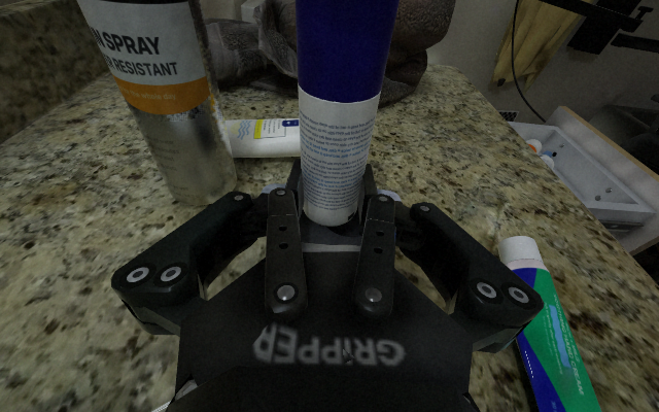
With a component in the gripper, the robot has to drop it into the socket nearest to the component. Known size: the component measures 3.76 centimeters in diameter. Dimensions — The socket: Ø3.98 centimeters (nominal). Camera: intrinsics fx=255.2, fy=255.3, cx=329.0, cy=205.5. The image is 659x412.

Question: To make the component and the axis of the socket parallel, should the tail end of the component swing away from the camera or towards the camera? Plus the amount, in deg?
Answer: 1° away
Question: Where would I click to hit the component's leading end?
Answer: (329, 207)
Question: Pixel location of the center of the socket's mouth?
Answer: (348, 213)
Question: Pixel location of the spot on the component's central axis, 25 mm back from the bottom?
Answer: (331, 180)
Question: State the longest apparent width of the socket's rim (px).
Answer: 58
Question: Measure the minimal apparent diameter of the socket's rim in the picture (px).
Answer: 43
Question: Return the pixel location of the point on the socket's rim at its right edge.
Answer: (376, 219)
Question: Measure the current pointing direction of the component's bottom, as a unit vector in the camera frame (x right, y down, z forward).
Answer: [-0.06, 0.67, 0.74]
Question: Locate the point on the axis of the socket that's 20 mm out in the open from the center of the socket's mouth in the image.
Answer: (353, 192)
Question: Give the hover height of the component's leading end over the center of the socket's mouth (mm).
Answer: 1
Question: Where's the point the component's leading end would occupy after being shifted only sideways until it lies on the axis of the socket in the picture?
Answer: (348, 212)
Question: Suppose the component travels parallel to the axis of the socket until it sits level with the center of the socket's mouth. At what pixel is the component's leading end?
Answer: (329, 208)
